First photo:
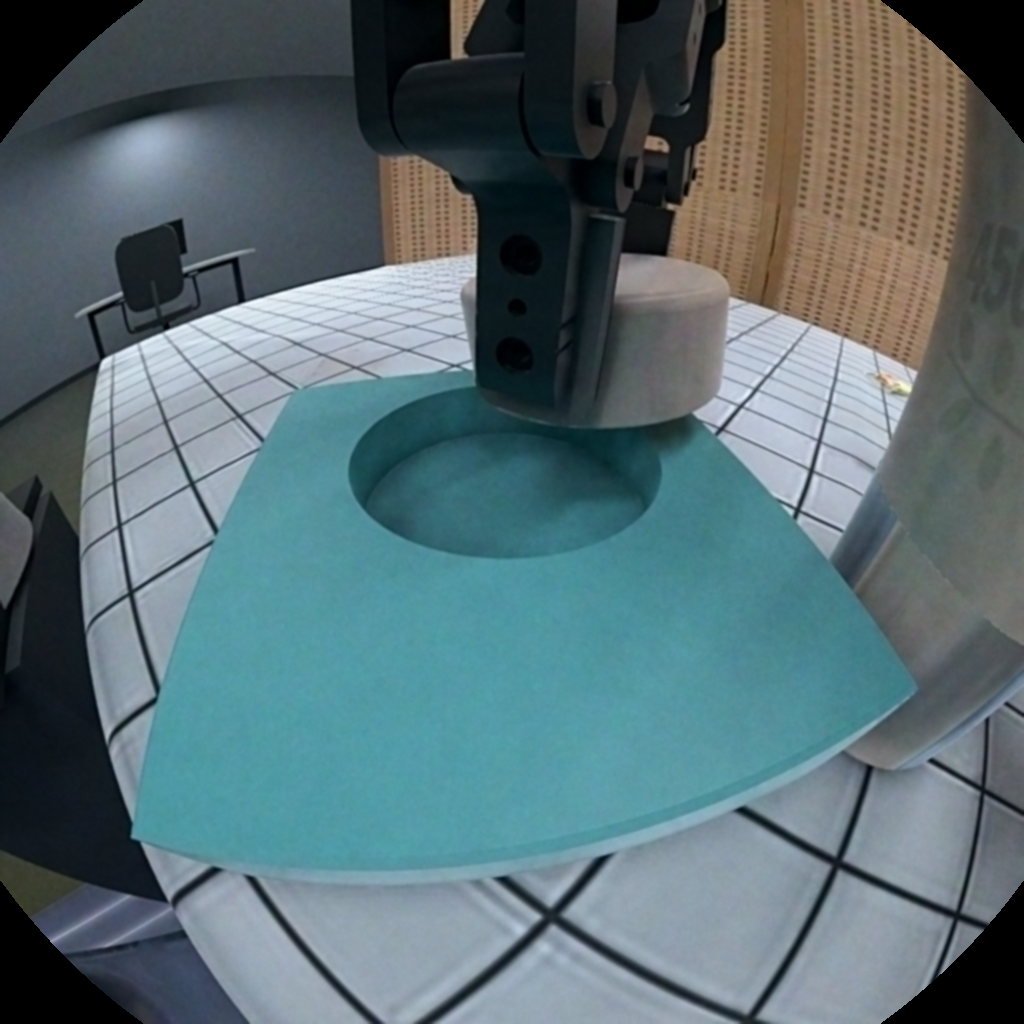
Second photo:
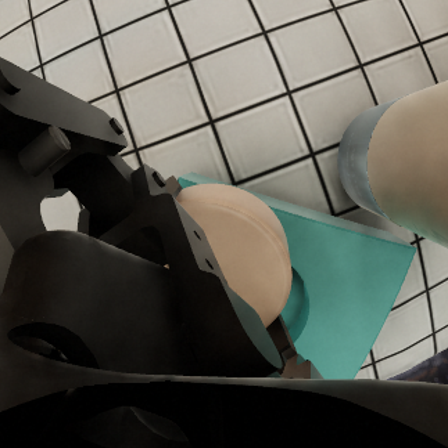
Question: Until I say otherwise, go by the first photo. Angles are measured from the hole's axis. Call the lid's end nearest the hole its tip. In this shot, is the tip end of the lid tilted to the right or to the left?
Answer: It's tilted to the right.
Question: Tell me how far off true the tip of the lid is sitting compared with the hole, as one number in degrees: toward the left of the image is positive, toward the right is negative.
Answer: -7.8°
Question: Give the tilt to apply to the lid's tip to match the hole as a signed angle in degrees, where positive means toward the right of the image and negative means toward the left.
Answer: -7.8°
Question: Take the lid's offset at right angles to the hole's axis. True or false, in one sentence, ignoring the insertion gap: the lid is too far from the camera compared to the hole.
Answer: True, it is too far from the camera.
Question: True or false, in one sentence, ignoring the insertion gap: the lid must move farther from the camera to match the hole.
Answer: False, it must not move farther from the camera.
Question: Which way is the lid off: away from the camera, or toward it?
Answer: away
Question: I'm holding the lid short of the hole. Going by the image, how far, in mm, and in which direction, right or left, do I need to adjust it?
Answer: 20.5 mm, left
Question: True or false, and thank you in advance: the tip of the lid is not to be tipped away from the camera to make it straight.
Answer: True
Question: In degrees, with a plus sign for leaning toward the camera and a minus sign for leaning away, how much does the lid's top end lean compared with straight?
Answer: +2.2°
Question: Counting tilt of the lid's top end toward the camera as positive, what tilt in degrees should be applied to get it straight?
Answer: -2.2°
